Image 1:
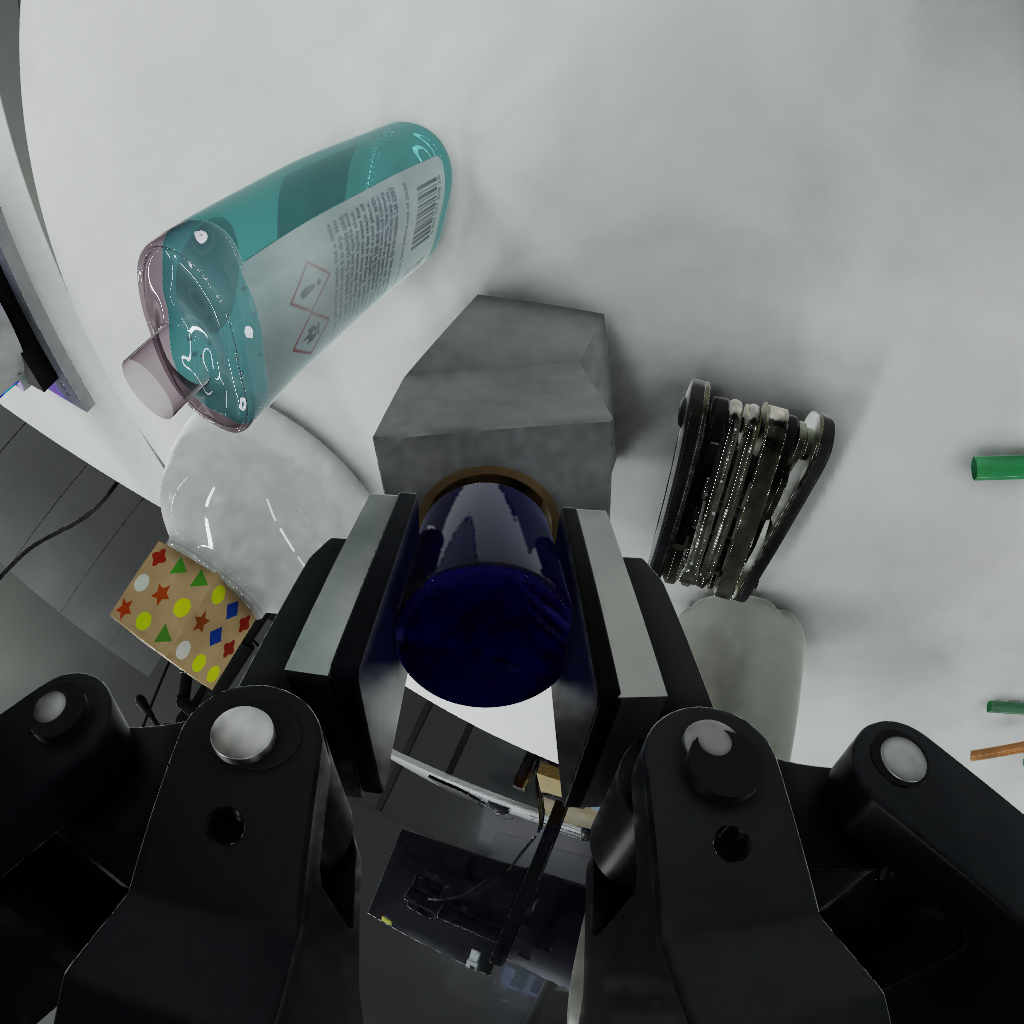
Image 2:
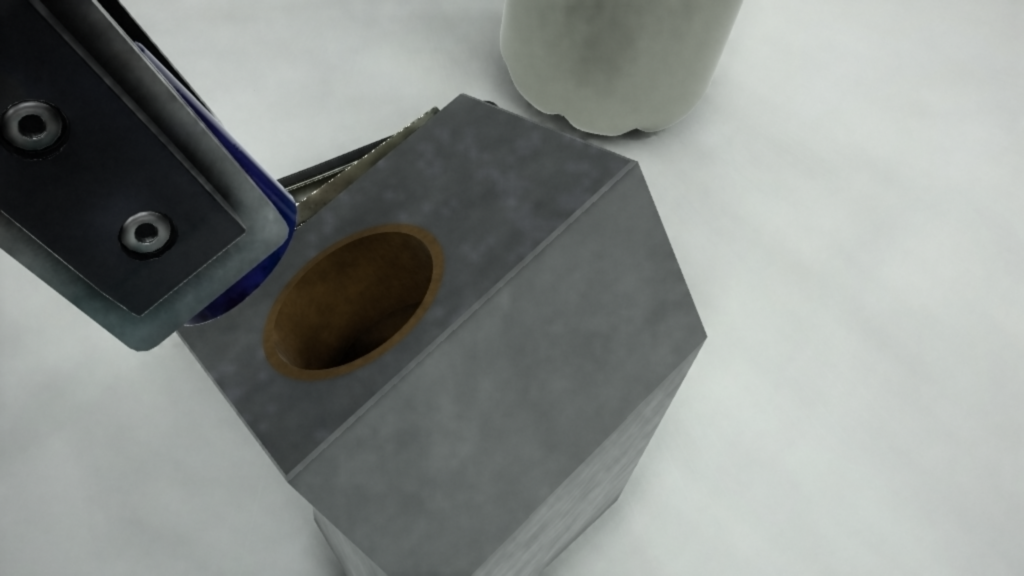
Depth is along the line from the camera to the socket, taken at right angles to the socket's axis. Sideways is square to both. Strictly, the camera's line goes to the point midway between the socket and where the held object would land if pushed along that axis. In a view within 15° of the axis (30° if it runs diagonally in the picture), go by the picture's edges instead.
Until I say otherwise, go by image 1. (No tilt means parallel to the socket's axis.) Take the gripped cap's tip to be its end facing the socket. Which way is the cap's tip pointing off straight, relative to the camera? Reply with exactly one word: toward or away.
away
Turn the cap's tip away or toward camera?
toward
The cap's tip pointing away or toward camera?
away
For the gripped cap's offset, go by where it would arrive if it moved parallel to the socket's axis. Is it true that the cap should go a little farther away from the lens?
Yes
